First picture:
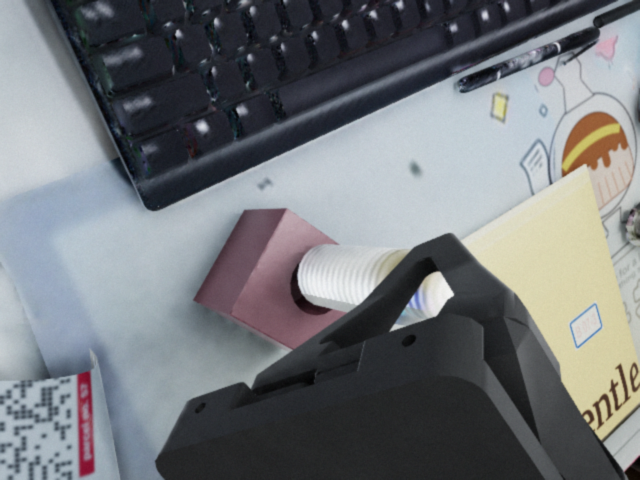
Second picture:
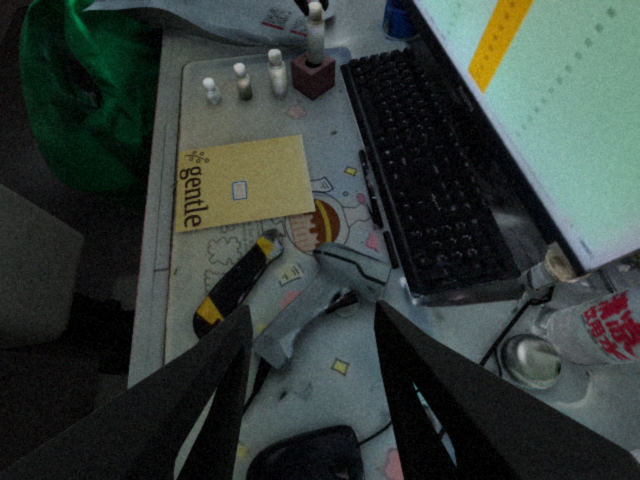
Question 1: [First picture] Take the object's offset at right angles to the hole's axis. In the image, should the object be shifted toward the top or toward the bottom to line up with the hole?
Toward the bottom

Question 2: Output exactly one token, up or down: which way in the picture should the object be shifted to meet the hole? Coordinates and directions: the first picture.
down

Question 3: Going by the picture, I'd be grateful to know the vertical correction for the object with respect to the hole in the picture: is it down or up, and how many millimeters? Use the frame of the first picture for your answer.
Down, 4.4 mm

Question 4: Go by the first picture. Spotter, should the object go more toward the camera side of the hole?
No

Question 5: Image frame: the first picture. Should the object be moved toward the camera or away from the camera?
away from the camera
